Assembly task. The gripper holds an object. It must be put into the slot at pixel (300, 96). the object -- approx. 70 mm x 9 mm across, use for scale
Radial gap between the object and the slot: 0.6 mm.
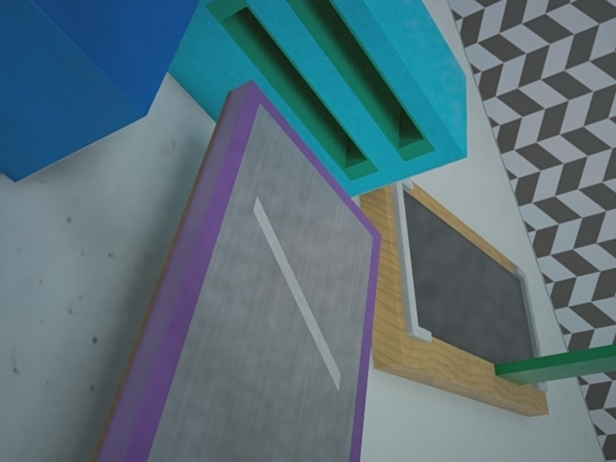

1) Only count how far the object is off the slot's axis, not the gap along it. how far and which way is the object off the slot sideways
8.2 mm right

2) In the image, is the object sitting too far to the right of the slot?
Yes

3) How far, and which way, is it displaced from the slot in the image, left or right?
8.2 mm right

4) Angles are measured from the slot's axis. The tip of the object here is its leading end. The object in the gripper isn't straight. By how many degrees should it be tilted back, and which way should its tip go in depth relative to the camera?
2.7°, tip toward the camera
